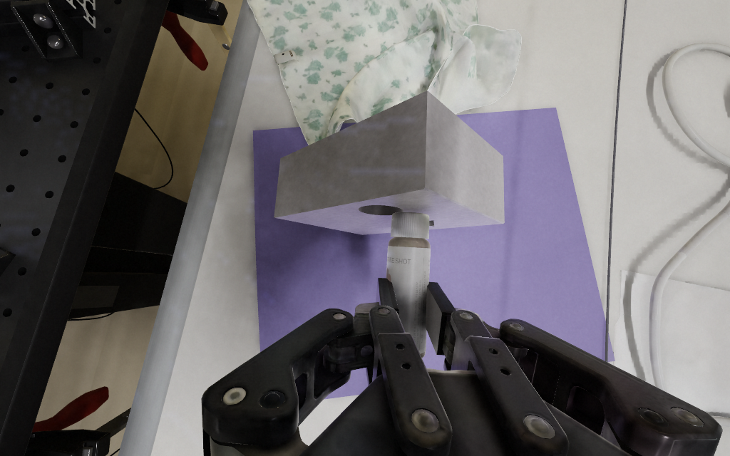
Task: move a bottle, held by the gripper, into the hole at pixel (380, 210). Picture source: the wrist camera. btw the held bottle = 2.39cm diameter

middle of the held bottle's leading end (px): (410, 214)
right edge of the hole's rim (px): (403, 211)
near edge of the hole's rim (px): (379, 205)
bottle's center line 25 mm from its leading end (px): (408, 258)
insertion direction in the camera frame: [0.06, -0.99, 0.16]
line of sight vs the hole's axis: 77°
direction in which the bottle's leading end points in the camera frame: [0.06, -1.00, 0.05]
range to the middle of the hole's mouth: 17.6 cm
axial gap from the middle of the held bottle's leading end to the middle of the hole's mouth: 3 mm
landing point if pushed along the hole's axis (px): (410, 209)

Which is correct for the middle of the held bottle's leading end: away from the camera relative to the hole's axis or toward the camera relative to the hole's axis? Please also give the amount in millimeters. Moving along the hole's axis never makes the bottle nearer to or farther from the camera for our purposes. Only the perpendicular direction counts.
Unclear from this view: probably between 11 mm toward and 0 mm. I'd look again from closer, or from another side.

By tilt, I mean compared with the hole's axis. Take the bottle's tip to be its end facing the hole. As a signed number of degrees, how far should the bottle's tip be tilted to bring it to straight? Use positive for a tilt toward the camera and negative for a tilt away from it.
-6°

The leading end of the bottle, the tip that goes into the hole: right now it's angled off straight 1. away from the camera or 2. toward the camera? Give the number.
2
